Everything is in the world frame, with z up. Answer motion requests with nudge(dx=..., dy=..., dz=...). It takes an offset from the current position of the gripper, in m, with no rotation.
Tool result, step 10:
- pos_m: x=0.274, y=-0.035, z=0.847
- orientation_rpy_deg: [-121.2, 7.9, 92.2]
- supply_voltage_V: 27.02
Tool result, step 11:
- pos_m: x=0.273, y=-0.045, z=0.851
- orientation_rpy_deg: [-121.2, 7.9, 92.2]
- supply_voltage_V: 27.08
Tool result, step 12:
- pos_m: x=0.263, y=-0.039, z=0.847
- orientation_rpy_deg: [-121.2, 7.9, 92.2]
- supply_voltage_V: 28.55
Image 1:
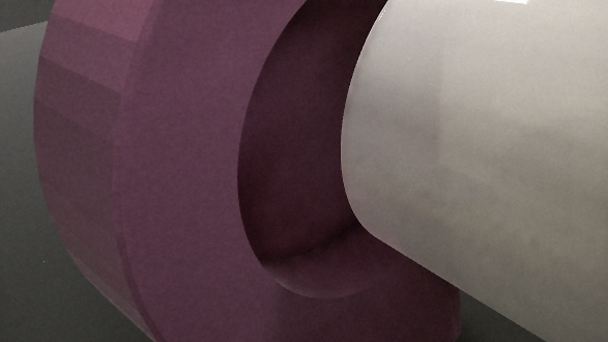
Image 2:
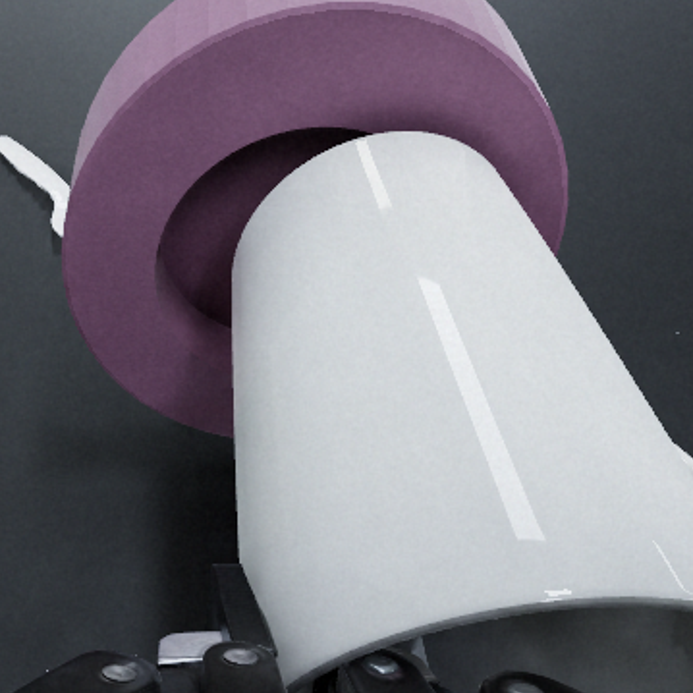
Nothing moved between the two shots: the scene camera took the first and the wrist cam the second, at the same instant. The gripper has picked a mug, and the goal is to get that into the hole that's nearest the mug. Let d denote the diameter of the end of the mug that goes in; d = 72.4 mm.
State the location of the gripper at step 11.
x=0.273, y=-0.045, z=0.851
